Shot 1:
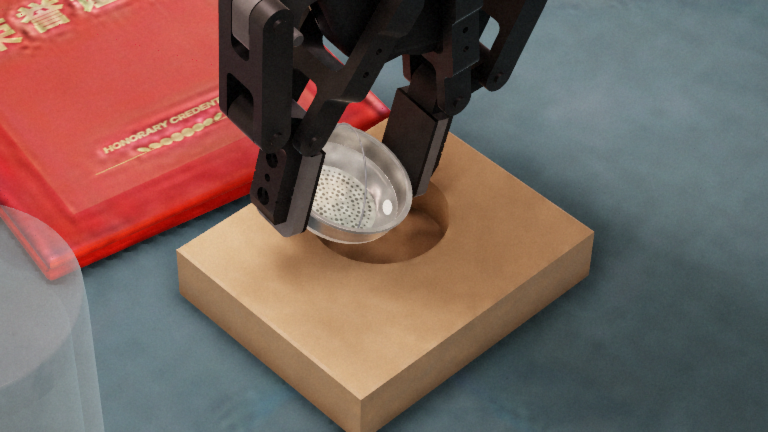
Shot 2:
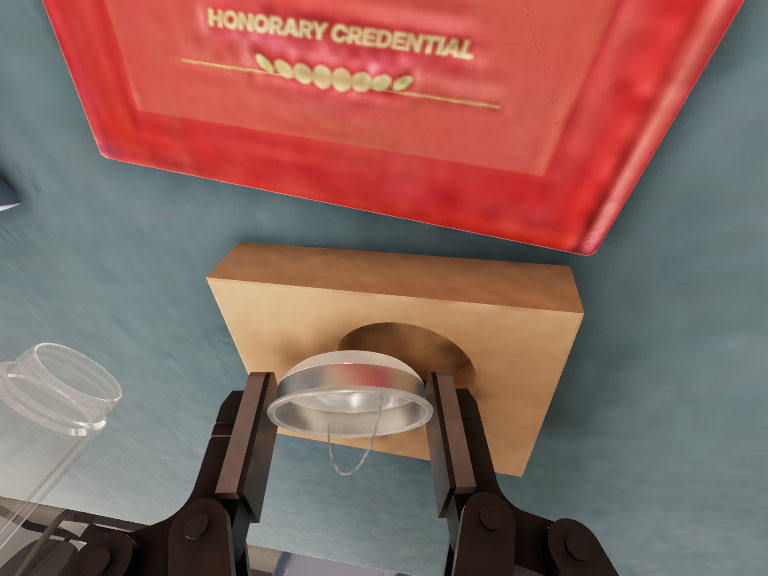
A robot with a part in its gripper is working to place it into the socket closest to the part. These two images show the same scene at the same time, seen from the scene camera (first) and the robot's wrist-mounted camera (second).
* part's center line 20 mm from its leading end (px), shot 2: (351, 434)
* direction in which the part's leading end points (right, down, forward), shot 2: [-0.03, -0.83, 0.56]
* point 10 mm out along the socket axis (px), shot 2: (397, 397)
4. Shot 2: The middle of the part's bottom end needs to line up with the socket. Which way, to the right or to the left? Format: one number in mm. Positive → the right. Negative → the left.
+17.1
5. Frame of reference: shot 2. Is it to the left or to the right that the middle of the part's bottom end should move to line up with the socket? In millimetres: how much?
17.1 mm right
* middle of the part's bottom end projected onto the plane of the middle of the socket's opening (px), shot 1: (331, 219)
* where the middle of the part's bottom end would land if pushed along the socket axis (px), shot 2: (359, 351)
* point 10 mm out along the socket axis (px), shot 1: (380, 193)
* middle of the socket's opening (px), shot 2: (402, 374)
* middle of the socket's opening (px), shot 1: (379, 213)
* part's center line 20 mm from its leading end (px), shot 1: (351, 167)
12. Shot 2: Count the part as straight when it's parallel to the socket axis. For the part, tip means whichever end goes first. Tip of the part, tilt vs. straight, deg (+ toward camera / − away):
15°
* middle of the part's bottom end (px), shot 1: (331, 202)
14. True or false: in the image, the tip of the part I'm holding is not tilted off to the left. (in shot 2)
False
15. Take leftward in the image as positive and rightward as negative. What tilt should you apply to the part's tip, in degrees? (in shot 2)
-16°
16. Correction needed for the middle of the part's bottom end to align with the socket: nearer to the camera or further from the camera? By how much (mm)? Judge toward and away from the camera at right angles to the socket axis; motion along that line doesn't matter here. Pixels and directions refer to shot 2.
5.8 mm further
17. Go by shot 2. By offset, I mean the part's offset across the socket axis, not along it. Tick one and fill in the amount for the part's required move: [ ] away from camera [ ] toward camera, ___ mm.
Away from camera, 5.8 mm
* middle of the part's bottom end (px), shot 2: (352, 372)
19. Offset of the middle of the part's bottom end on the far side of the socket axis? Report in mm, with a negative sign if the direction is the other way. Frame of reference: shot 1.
-3.8
